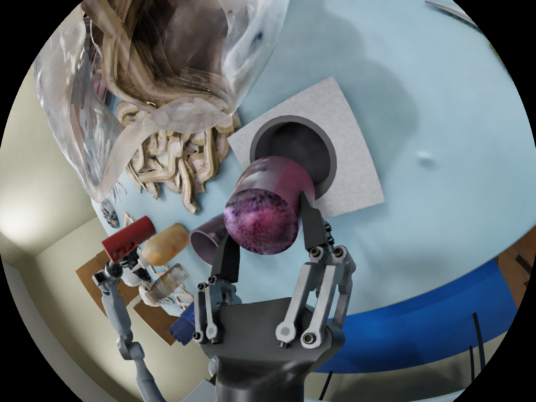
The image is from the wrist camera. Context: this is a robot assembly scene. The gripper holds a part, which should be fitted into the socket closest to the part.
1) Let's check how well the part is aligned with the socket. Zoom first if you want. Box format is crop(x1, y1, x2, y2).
crop(150, 30, 390, 270)
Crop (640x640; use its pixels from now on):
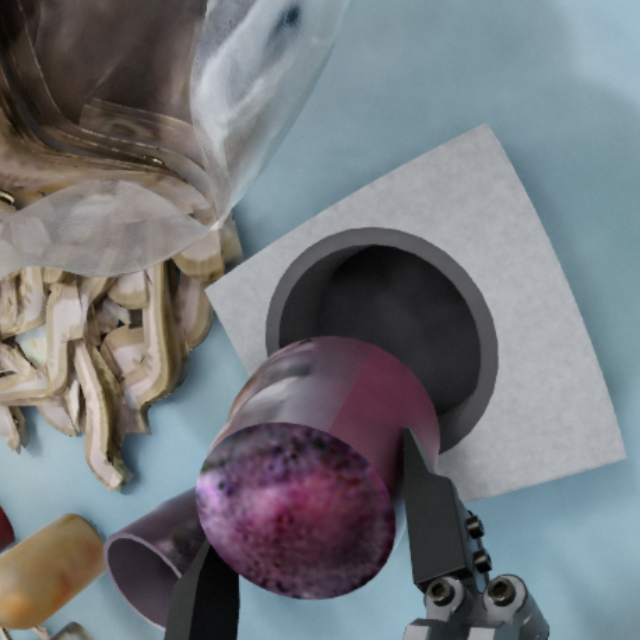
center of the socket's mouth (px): (373, 352)
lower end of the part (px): (334, 438)
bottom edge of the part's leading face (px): (332, 526)
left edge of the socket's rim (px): (278, 340)
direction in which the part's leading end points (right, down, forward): [0.25, -0.42, 0.87]
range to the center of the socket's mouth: 19.8 cm
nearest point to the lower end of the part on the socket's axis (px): (358, 362)
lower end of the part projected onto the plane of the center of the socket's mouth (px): (350, 424)
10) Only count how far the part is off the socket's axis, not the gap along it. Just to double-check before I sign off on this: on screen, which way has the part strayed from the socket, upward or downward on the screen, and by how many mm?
Downward, 32.6 mm
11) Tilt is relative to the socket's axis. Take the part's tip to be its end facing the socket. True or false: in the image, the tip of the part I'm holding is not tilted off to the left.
False
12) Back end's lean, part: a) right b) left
a
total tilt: 12°
